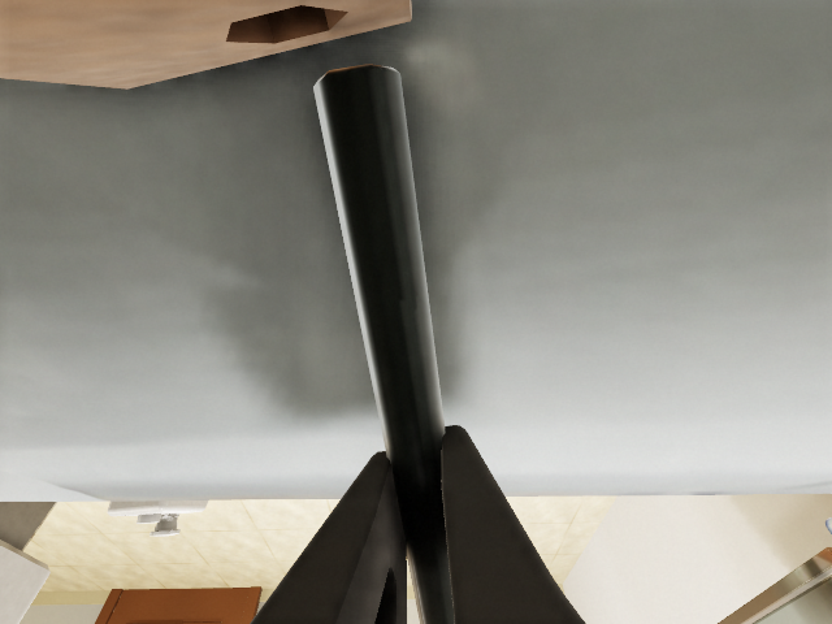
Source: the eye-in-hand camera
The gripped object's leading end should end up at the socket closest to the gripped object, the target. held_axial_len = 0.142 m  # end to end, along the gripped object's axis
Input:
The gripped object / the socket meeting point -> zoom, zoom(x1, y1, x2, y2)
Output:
zoom(170, 0, 660, 490)
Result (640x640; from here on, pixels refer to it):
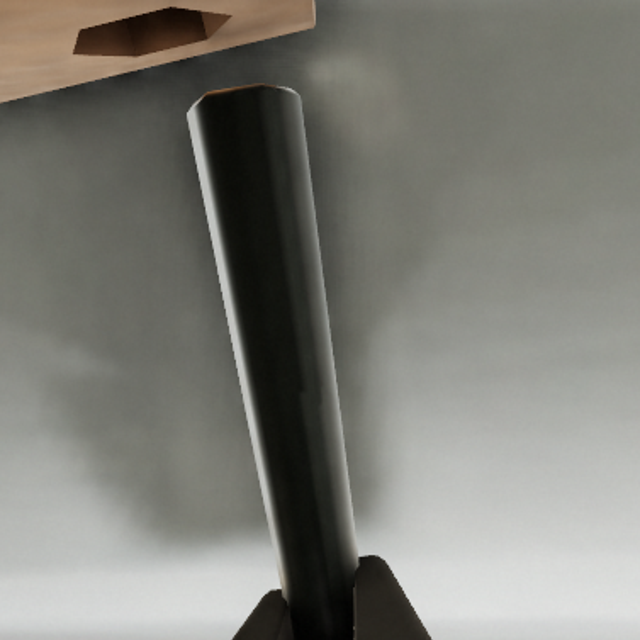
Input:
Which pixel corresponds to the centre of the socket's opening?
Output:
[151, 35]
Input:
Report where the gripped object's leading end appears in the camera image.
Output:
[241, 95]
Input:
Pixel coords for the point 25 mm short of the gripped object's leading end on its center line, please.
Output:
[290, 395]
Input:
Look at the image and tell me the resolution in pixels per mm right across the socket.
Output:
15.1
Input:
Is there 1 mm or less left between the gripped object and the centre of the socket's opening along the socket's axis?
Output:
No
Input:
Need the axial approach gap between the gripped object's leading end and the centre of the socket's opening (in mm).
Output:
4
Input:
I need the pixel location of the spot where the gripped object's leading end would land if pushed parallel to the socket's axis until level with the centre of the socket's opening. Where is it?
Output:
[227, 33]
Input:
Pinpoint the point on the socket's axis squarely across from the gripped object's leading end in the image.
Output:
[170, 103]
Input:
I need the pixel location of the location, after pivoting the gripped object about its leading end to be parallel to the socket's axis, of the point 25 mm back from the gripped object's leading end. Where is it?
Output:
[306, 385]
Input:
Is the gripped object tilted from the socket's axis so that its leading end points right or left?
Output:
Right
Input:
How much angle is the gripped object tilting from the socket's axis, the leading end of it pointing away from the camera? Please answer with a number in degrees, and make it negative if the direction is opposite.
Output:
4.2
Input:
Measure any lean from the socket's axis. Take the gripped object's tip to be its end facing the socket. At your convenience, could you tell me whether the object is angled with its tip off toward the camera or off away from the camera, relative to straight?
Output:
Away
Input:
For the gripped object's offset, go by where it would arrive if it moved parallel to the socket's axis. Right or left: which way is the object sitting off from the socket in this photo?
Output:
right
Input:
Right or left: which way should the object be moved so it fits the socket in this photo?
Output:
left
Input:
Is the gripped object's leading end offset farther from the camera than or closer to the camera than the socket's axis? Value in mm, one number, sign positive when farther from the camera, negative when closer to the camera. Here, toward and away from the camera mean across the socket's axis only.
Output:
4
